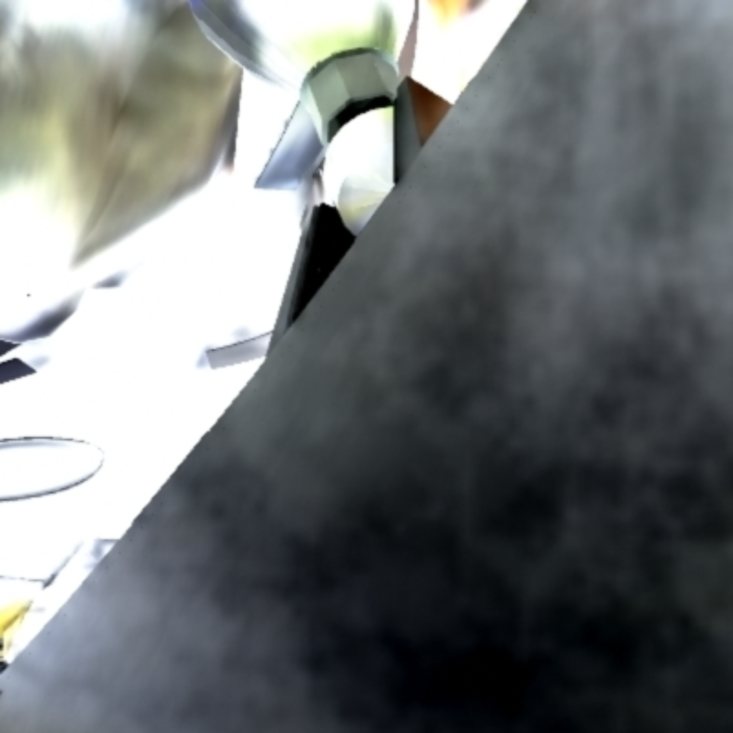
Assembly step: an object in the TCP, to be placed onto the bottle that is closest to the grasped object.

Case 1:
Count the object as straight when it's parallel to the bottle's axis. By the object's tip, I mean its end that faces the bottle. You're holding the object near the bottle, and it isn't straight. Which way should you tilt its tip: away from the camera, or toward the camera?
toward
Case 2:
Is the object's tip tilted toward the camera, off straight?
No.
